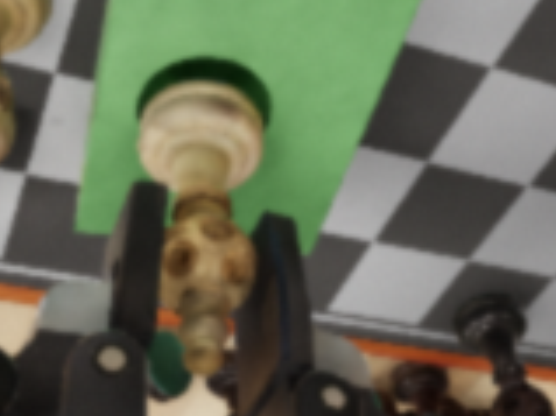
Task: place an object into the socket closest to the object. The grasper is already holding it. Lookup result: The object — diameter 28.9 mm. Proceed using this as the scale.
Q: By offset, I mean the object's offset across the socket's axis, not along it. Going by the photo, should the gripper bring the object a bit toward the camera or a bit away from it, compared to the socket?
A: A bit toward the camera, 4 mm.
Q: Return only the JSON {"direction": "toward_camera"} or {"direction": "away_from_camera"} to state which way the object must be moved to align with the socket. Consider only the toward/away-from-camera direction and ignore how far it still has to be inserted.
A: {"direction": "toward_camera"}
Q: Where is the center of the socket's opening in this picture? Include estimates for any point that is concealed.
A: (204, 112)
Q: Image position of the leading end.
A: (201, 125)
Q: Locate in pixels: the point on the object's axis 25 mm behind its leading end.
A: (203, 199)
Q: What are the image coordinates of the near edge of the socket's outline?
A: (201, 56)
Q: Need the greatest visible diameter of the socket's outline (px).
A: 135 px
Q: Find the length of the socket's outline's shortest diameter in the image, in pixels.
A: 104 px
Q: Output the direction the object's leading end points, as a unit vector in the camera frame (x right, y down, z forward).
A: [-0.10, -0.64, 0.76]
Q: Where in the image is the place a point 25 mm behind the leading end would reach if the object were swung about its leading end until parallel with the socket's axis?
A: (206, 200)
